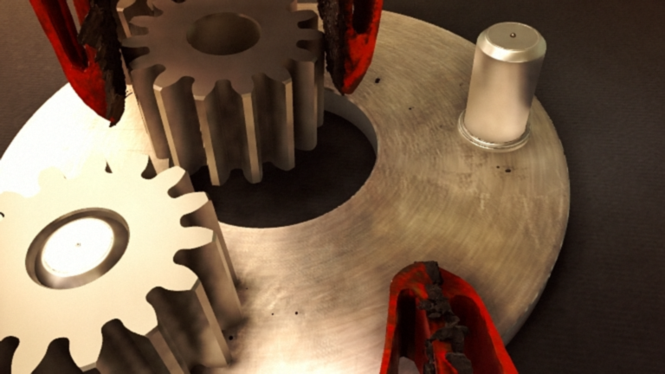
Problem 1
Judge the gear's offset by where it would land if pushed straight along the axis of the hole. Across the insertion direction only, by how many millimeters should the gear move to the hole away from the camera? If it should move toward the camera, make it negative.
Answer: -6.4 mm
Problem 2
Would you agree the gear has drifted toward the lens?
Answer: No
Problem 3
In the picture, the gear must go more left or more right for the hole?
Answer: More right
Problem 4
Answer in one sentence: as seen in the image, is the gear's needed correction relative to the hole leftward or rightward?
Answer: Its needed correction is rightward.
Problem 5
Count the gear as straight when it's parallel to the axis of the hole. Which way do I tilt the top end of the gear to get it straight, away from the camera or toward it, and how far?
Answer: Away from the camera, 3 degrees
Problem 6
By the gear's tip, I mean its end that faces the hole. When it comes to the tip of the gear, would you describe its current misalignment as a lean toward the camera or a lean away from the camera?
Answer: Away
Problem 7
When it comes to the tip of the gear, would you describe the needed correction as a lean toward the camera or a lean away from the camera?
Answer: Toward
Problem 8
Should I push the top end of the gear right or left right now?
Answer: Left
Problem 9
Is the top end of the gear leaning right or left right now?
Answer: Right
